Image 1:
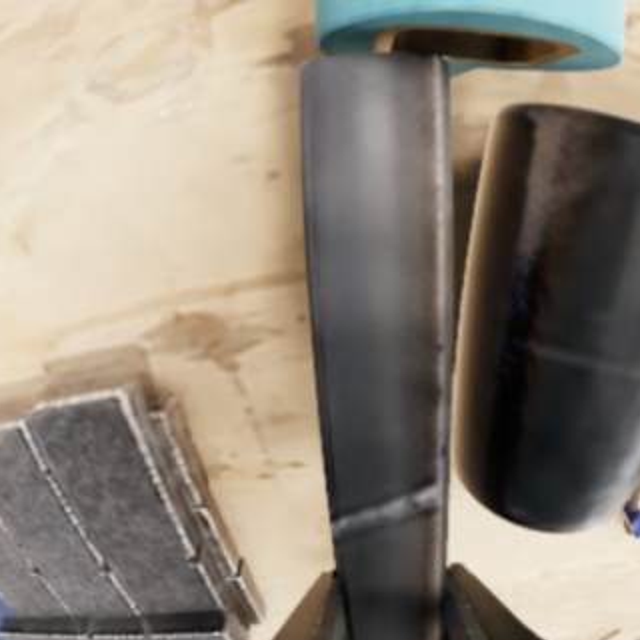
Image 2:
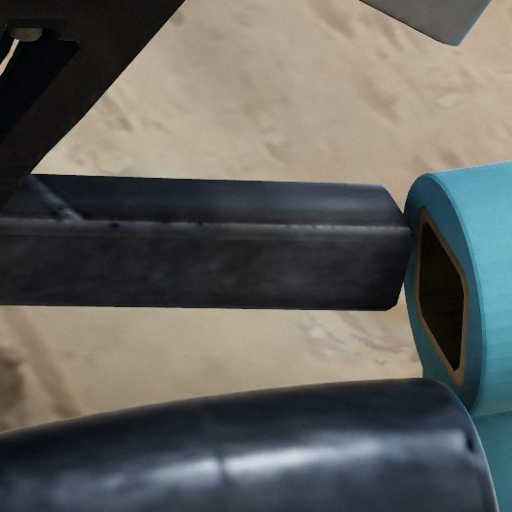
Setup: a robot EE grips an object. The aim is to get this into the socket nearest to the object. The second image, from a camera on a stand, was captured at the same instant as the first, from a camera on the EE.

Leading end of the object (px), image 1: (374, 70)
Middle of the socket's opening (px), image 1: (469, 47)
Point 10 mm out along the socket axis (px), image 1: (468, 105)
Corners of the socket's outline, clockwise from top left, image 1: (397, 28), (570, 47), (521, 64), (387, 55)
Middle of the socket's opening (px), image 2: (440, 296)
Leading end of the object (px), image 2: (390, 247)
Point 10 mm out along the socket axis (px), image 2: (388, 305)
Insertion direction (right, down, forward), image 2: [0.94, -0.16, 0.29]
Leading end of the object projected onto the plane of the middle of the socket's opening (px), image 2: (415, 243)
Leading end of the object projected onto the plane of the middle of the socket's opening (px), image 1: (373, 40)

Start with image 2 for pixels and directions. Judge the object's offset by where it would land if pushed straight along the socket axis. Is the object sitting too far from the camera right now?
Yes

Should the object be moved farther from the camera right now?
No

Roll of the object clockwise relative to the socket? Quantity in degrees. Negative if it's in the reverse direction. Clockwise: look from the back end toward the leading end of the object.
-1

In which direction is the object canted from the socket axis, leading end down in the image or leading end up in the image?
Down

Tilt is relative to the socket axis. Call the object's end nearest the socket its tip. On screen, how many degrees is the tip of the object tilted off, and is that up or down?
9°, down

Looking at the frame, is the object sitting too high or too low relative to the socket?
Too high

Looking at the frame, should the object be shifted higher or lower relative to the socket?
Lower

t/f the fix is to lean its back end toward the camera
false

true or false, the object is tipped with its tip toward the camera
false

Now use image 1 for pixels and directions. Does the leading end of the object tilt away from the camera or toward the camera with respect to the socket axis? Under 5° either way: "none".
Away

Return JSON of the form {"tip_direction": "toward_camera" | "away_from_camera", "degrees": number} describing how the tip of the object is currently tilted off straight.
{"tip_direction": "away_from_camera", "degrees": 11}

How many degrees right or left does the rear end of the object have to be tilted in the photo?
2° left.

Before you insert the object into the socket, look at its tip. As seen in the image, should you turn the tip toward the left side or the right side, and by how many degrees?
The right side, 2 degrees
